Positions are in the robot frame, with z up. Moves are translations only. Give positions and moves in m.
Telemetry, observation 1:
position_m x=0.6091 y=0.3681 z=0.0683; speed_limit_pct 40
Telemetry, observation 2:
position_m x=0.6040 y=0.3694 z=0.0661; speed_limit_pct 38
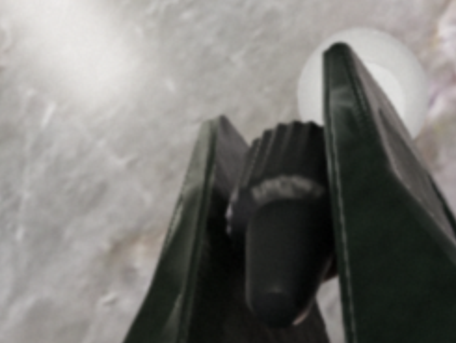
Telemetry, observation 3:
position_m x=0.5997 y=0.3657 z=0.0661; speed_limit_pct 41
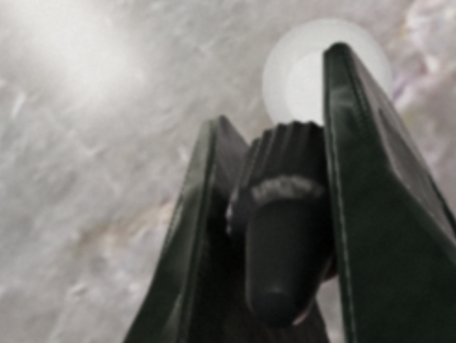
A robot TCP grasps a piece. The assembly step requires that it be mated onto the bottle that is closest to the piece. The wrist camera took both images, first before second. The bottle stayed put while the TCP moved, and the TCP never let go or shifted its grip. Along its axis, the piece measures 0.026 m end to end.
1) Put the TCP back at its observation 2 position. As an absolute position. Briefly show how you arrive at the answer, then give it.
Now at x=0.5997 y=0.3657 z=0.0661
Move by x=0.0043 y=0.0037 z=0.0000
x: 0.5997 + 0.0043 = 0.6040
y: 0.3657 + 0.0037 = 0.3694
z: 0.0661 + 0.0000 = 0.0661
Answer: x=0.6040 y=0.3694 z=0.0661

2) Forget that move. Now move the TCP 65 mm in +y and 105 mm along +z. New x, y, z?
x=0.5997 y=0.4307 z=0.1711
